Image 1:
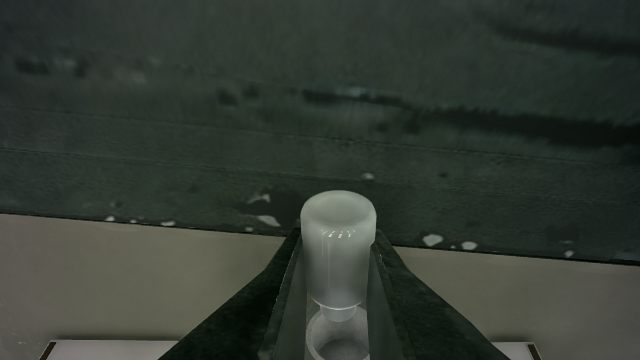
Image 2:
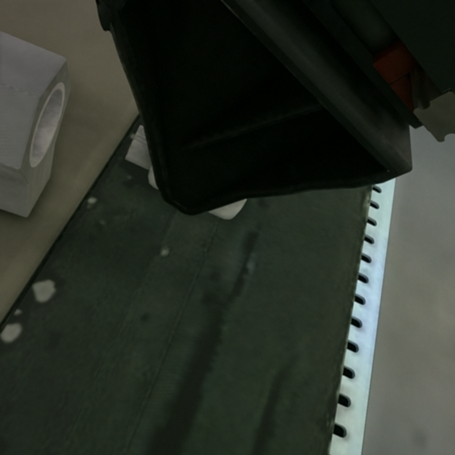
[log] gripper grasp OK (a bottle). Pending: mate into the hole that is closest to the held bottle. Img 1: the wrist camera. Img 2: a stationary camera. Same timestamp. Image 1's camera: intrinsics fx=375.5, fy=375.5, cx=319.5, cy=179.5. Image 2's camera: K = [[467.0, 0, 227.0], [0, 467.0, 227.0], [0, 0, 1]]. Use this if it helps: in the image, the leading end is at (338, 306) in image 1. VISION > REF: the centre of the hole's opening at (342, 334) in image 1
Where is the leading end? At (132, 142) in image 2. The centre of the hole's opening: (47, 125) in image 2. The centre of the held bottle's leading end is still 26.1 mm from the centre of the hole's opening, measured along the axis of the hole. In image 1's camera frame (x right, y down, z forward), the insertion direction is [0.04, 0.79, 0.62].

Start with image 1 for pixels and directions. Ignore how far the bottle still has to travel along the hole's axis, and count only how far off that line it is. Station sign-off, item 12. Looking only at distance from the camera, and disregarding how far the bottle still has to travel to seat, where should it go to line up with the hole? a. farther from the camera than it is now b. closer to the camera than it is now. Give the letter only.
a
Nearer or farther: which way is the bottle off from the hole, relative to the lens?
Nearer
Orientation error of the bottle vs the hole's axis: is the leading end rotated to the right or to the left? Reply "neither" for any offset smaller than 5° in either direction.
neither
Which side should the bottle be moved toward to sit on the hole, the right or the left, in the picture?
right
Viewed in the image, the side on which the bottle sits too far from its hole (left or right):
Left
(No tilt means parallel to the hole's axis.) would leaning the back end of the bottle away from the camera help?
no
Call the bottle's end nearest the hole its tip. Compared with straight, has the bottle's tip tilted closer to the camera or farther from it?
Closer to the camera.
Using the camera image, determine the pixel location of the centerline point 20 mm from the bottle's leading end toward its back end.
(338, 261)
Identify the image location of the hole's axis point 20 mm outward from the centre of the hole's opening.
(342, 304)
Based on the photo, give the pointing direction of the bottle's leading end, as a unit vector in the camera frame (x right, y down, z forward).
[0.02, 0.85, 0.53]
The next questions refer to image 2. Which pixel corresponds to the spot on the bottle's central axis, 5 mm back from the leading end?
(147, 149)
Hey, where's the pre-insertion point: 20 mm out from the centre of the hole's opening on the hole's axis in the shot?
(109, 148)
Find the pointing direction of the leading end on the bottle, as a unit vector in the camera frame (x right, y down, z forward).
[-0.88, -0.39, -0.28]
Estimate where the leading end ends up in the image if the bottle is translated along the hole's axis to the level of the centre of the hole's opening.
(50, 110)
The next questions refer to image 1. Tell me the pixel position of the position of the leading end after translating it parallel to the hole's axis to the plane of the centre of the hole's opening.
(338, 347)
